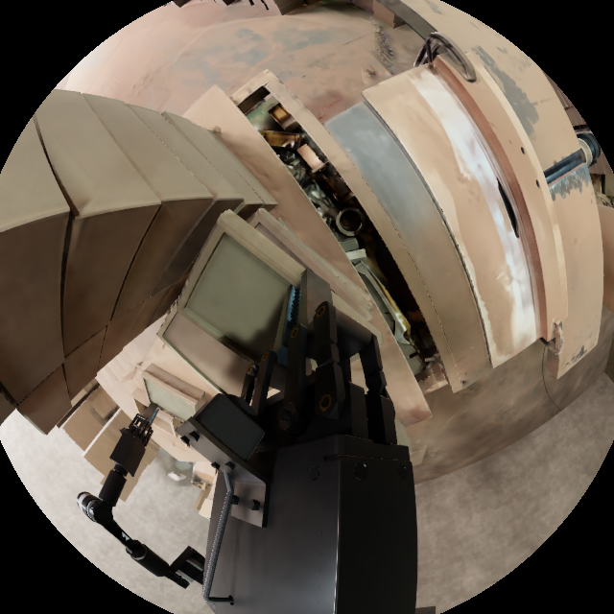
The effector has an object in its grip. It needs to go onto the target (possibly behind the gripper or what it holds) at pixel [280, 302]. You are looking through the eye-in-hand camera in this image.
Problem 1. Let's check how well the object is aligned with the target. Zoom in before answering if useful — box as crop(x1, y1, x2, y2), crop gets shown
crop(110, 100, 480, 470)
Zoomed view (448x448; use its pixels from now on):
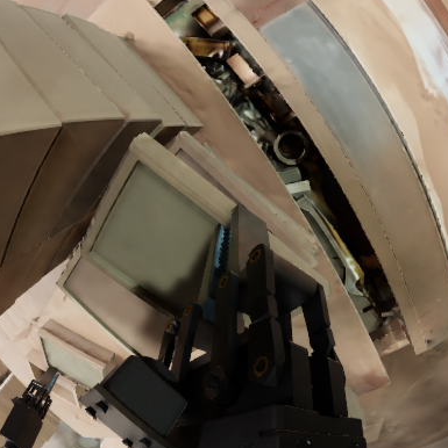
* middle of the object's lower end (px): (195, 263)
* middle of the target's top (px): (206, 245)
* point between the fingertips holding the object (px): (240, 228)
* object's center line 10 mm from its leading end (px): (191, 272)
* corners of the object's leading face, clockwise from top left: (143, 131), (331, 284), (230, 343), (85, 244)
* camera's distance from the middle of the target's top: 26.9 cm
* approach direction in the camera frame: [0.16, -0.42, 0.89]
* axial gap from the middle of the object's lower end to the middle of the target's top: 0.0462 m
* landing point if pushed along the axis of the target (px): (209, 241)
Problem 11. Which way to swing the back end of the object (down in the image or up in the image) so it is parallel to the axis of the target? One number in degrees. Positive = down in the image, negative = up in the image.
-12
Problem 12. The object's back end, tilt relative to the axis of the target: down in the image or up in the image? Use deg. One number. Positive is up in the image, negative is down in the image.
-12
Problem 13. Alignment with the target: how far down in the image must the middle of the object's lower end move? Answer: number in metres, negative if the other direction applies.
0.0043
